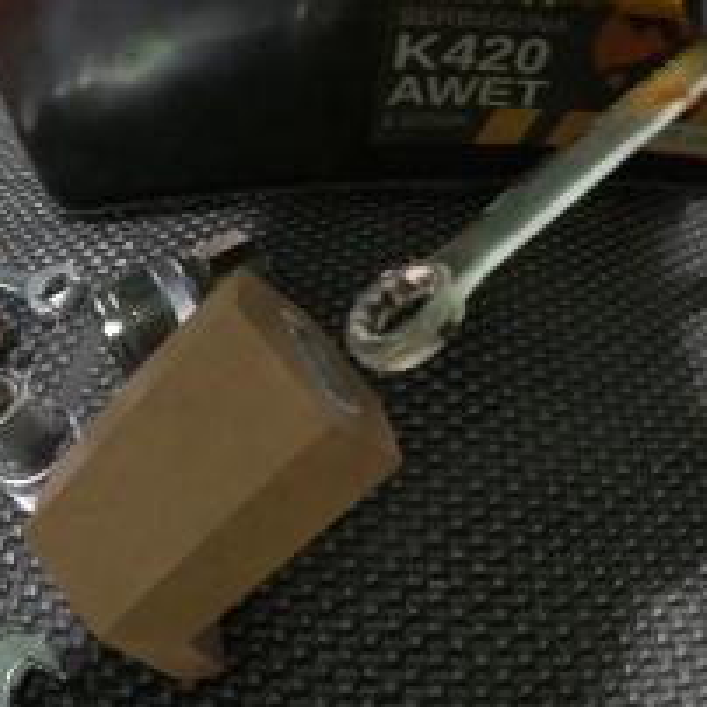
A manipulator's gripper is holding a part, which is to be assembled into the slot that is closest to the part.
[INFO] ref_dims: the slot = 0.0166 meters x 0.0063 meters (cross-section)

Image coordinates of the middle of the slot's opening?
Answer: (319, 359)
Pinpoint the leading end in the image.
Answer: (356, 355)
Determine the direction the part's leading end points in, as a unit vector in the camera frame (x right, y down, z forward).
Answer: [-0.75, 0.66, -0.06]
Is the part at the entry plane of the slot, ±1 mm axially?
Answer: No
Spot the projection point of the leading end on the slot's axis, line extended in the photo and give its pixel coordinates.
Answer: (343, 338)
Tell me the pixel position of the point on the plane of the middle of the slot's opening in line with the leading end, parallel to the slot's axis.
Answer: (332, 377)
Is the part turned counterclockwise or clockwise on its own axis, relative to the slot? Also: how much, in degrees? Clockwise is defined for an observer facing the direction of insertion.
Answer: 21° clockwise
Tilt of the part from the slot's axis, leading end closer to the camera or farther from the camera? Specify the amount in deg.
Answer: 8° closer
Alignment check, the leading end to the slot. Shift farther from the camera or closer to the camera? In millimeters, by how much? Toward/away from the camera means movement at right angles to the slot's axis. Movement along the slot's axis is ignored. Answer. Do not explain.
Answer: 1.2 mm farther
